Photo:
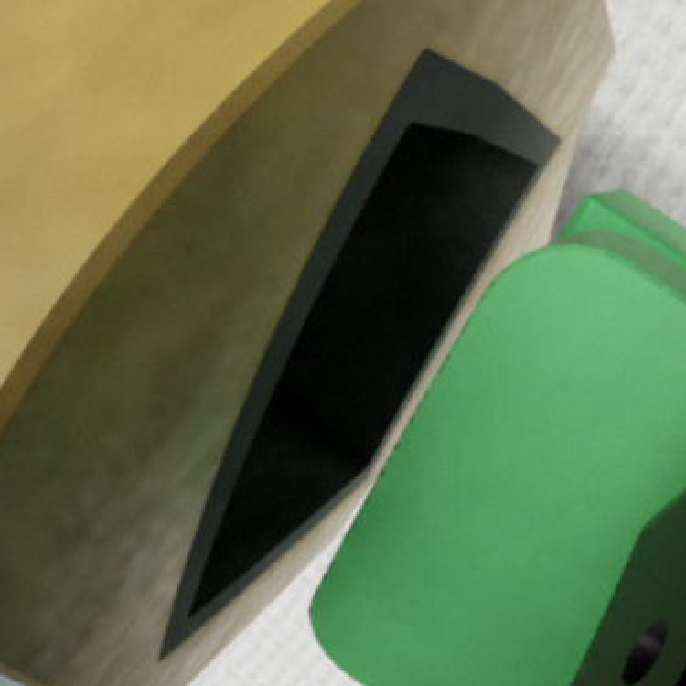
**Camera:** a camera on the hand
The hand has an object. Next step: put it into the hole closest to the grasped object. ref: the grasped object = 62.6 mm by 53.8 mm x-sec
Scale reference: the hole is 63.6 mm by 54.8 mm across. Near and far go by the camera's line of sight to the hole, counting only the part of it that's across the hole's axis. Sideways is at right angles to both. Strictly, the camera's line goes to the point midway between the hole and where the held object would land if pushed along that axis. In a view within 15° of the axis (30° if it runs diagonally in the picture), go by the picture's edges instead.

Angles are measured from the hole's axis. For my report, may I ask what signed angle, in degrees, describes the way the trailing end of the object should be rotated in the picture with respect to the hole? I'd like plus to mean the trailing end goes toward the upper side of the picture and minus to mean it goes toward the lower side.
+2°
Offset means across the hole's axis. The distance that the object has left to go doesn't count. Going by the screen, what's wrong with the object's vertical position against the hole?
It's high
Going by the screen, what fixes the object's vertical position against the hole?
Bring it lower
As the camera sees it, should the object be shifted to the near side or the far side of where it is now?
the near side
